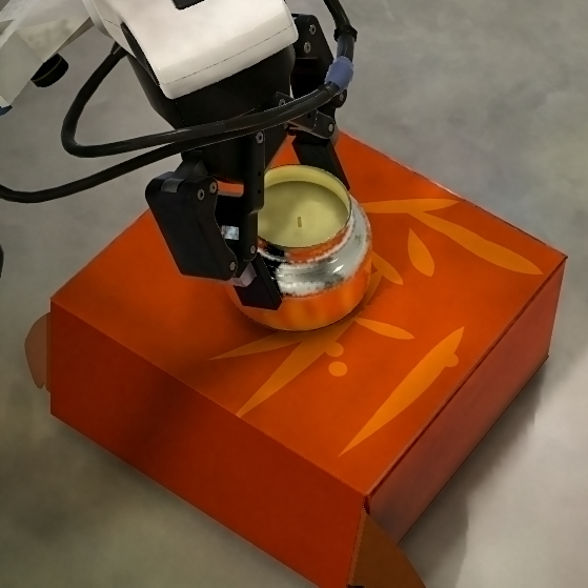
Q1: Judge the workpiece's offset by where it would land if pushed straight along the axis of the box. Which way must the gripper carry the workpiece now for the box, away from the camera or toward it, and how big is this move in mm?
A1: Toward the camera, 15 mm.
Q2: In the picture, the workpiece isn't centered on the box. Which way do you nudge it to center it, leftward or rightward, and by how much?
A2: Leftward, 3 mm
